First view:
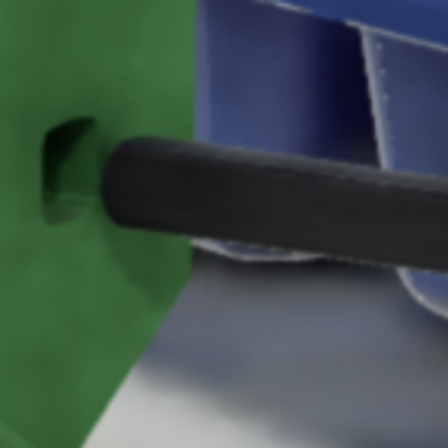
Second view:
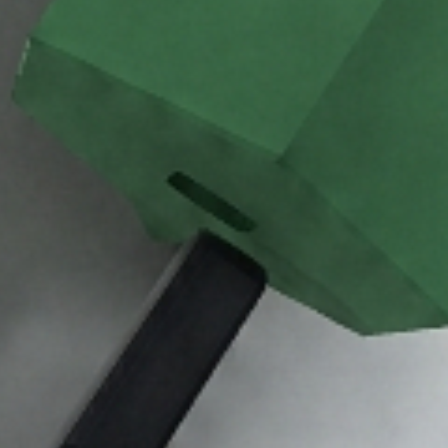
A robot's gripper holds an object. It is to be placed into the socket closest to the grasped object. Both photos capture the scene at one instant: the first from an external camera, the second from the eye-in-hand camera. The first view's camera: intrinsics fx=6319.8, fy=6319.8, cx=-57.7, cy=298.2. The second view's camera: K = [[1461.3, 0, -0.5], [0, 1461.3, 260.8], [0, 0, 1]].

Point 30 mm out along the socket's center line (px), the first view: [373, 205]
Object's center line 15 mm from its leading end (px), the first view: [266, 200]
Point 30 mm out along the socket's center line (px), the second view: [50, 446]
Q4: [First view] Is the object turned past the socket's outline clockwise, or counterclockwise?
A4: clockwise
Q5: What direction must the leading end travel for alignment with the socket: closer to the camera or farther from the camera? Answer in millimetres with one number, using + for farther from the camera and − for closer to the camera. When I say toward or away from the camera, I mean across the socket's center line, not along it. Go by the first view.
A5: -4.9
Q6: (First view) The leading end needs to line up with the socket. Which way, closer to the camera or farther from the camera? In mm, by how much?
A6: 4.9 mm closer
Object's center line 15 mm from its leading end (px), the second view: [157, 368]
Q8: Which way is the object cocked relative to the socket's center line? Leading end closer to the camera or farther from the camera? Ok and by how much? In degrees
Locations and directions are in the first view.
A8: 1 degree closer
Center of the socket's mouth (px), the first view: [69, 171]
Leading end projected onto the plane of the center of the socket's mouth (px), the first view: [95, 175]
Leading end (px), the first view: [116, 177]
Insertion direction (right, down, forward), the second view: [0.56, -0.82, 0.10]
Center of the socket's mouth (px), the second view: [211, 203]
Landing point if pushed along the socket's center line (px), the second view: [247, 230]
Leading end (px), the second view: [236, 247]
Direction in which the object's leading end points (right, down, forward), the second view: [0.55, -0.83, 0.06]
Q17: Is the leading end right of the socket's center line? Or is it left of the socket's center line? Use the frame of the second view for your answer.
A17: Right
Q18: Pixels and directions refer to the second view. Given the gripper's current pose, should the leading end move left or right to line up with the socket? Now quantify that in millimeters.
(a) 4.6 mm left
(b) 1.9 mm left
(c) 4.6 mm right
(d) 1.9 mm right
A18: a
